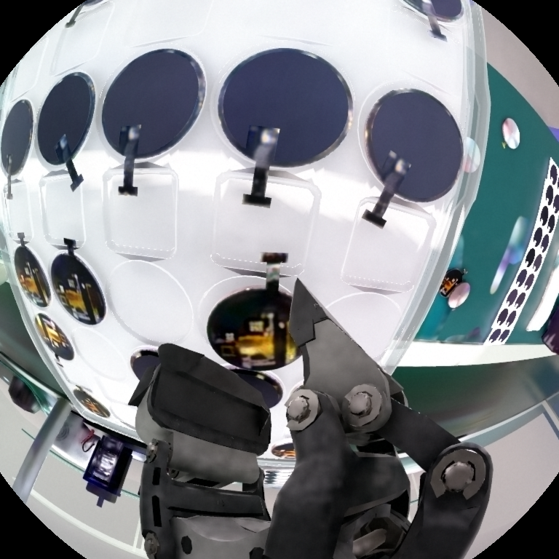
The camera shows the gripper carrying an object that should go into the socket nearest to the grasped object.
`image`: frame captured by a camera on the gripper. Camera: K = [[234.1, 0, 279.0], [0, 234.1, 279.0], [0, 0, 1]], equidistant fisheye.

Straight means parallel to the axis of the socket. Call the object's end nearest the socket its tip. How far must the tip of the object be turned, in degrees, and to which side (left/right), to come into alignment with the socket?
4 degrees, right
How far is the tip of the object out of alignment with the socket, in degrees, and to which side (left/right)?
4 degrees, left
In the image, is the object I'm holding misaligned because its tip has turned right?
No
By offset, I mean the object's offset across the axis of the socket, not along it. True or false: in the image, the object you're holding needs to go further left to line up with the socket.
True
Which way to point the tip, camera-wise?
Toward the camera.
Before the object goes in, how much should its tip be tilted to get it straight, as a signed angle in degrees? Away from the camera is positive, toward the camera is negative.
-2°
